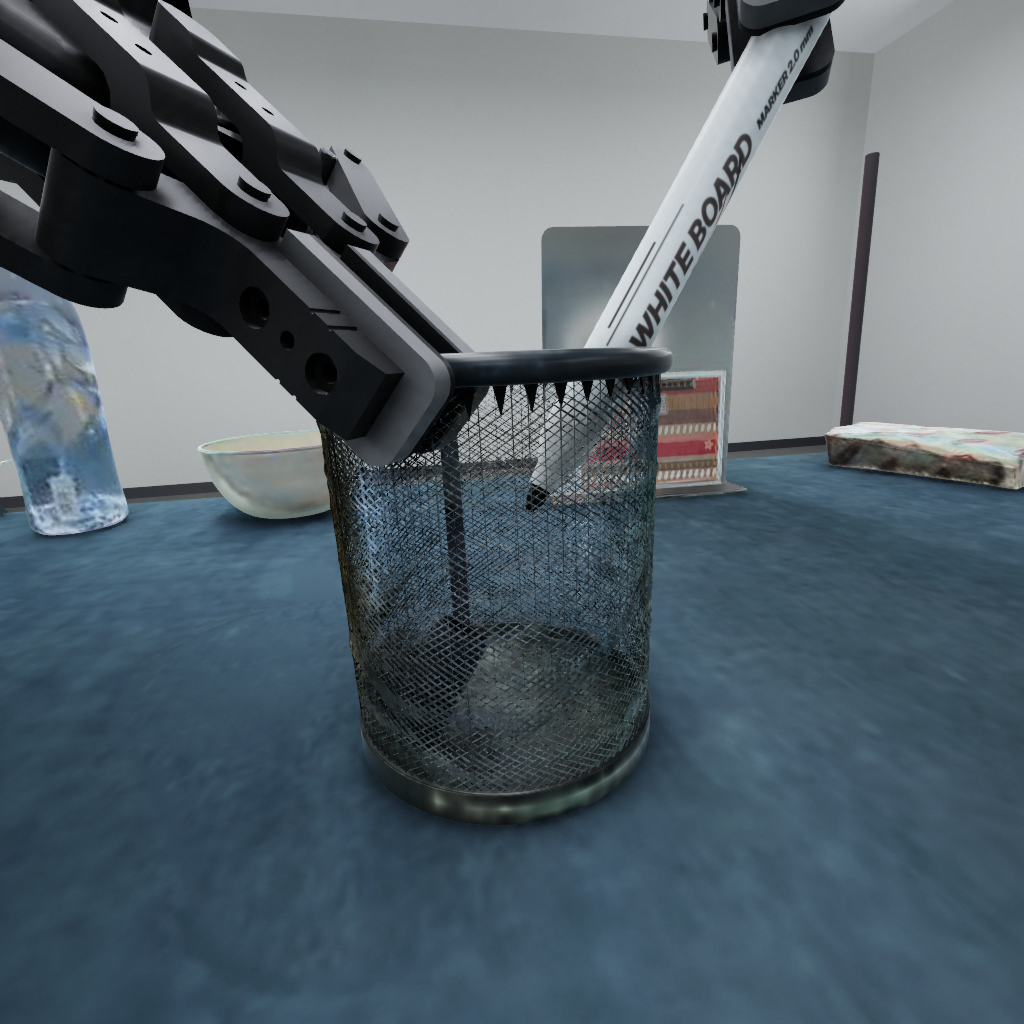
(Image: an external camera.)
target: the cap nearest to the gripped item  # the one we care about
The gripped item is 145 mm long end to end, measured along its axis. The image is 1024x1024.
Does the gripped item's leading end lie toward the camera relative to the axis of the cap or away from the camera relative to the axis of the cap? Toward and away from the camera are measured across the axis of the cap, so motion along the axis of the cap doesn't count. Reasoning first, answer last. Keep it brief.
Leading end at (528, 511), cap at (464, 629)
Gap along the axis ≈ 34.2 mm
Pushed straight in, it lands at (458, 640)
Its miss has a component of 13.1 px toward the camera
Scale that way ≈ 1.04 px/mm
Offset = 13.1 / 1.04 = 12.6 mm
Answer: toward
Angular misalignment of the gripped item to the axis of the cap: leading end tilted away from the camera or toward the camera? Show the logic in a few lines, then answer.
Leading end at (528, 511)
50 mm back along its center line: (630, 322)
If it were straight, that would be at (631, 320)
The difference has a component of 2.4 px away from the camera
At about 1.77 px/mm, that's 2.4 / 1.77 = 1.4 mm
Its rear end leans asin(1.4 / 50) = 2° that way, so its leading end points toward the camera
Answer: toward
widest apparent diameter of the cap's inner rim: 50 px
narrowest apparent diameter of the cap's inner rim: 12 px
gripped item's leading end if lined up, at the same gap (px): (528, 511)
